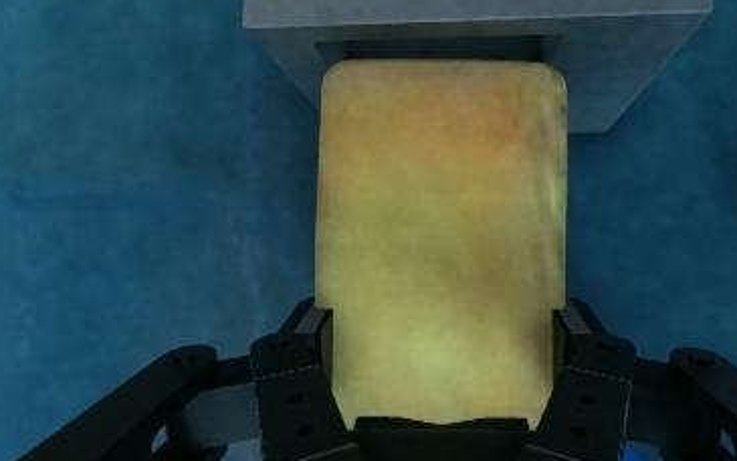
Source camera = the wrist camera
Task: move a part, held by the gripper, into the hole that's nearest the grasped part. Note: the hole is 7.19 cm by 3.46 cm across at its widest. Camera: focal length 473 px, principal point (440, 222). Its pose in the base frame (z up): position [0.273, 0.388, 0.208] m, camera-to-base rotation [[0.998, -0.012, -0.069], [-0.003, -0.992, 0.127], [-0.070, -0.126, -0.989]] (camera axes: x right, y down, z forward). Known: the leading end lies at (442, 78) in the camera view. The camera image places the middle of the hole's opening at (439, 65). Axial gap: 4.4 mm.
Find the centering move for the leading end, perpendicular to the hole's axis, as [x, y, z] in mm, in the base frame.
[-1.1, 0.0, -0.3]
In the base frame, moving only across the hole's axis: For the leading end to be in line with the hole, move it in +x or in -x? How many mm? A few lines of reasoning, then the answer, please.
Move right ≈ -1.0 mm, along [1.00, -0.01, -0.07]
Move away from the camera ≈ 0.4 mm, along [-0.07, 0.00, -1.00]
x: -1.0 × 1.0 + 0.4 × -0.07 = -1.0 mm
Answer: 1.0 mm -x
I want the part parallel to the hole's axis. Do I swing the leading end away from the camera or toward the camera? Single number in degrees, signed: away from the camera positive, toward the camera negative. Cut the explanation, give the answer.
4
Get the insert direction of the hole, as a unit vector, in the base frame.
[0.01, 1.00, 0.00]
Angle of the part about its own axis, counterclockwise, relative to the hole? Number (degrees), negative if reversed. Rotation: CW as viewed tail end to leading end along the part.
-4
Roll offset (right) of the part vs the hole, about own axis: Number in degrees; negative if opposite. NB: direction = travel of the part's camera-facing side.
4
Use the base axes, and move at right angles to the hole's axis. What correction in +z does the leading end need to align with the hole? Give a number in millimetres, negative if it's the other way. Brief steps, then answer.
Move right ≈ -1.0 mm, along [1.00, -0.01, -0.07]
Move away from the camera ≈ 0.4 mm, along [-0.07, 0.00, -1.00]
z: -1.0 × -0.07 + 0.4 × -1.0 = -0.3 mm
Answer: -0.3
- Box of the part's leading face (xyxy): [335, 57, 545, 95]
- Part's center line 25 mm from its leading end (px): (441, 156)
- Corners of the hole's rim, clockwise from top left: (309, 41), (563, 33), (545, 85), (342, 90)
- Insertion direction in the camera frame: [0.00, -0.99, 0.13]
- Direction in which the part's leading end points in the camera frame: [0.01, -1.00, 0.07]
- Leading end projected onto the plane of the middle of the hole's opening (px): (442, 65)
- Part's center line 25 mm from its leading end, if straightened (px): (441, 155)
